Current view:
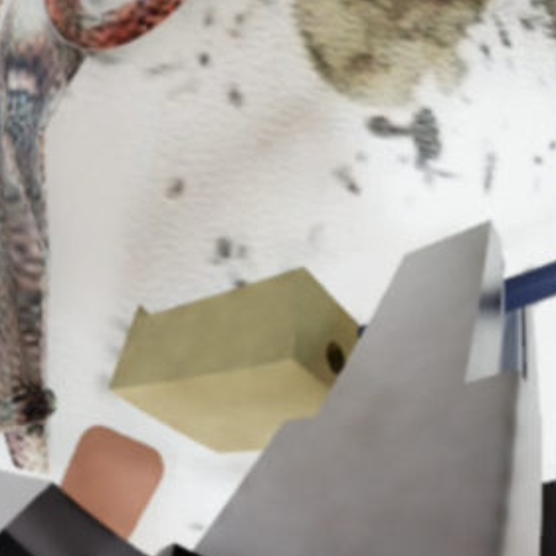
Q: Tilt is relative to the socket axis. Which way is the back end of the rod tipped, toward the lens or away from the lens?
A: Toward the lens
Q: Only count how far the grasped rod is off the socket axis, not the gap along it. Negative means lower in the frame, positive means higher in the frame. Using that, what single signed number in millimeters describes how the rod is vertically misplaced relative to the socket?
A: +2.1 mm
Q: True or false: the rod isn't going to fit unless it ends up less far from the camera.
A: True
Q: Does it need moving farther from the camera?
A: No.
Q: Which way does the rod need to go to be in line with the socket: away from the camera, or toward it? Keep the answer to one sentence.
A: It needs to go toward the camera.
